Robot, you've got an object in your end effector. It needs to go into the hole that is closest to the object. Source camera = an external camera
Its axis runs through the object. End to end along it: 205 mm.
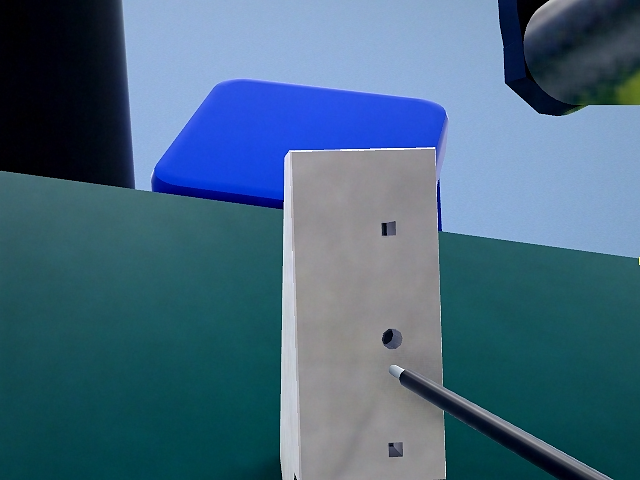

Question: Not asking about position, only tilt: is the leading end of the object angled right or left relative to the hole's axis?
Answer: Left
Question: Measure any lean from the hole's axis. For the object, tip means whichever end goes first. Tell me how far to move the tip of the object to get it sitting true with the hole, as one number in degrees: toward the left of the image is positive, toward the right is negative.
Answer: -9°
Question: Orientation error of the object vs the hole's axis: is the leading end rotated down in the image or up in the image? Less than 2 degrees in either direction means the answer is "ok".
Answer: Up
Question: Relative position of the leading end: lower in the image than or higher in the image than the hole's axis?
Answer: Lower
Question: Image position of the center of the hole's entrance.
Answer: (392, 338)
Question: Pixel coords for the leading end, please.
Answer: (393, 369)
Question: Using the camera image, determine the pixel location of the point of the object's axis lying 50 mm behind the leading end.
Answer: (480, 420)
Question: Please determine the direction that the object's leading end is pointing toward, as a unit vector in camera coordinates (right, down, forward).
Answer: [-0.26, -0.07, 0.96]
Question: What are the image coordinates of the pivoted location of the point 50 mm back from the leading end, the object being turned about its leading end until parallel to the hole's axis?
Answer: (438, 398)
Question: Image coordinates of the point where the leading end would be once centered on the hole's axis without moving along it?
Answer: (394, 339)
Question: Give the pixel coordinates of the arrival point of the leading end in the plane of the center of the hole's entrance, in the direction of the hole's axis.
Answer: (391, 368)
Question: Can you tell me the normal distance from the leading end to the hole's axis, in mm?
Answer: 6.8 mm
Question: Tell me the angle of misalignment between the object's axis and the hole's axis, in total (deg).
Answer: 10 degrees
